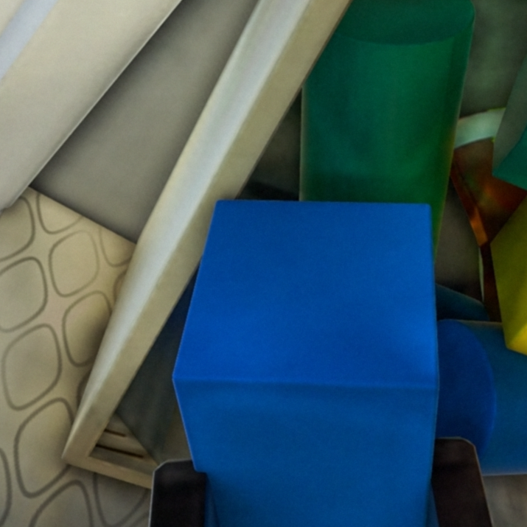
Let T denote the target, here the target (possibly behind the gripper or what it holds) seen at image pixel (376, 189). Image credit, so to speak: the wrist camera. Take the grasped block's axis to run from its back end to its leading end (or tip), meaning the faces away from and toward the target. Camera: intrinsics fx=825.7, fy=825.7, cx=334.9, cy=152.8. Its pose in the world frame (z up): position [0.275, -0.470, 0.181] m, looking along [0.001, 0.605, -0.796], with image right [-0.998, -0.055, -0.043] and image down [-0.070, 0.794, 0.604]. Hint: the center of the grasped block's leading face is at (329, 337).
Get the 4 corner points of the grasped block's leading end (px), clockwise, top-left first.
(215, 197), (431, 201), (415, 444), (253, 438)
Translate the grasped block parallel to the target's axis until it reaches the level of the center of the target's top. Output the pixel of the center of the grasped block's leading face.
(336, 217)
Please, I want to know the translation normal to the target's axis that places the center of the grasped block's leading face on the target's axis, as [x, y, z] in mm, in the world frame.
[-6.7, -7.4, 0.0]
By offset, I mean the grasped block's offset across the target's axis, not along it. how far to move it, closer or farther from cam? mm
closer, 7.1 mm
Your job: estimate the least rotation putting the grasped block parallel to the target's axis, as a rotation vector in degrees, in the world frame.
[2, -1, 0]
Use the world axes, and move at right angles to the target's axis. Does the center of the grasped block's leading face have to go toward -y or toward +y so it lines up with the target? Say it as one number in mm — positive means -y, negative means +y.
7.4
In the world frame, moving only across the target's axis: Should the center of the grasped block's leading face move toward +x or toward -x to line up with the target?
-x
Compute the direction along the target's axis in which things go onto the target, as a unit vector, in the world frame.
[0.00, 0.00, -1.00]
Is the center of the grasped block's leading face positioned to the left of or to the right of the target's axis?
left
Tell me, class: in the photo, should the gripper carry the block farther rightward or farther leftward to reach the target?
It should carry it farther rightward.
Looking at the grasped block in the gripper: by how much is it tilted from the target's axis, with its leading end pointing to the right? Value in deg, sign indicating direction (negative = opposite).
1
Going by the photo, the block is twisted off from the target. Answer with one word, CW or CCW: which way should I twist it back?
CW
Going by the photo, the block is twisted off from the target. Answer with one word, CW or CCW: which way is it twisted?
CCW
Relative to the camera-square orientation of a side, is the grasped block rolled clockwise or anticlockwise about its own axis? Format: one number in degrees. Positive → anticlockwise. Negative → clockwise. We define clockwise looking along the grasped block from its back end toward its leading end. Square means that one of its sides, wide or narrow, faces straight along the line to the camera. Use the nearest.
5
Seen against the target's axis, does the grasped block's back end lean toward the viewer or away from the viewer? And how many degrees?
2° away
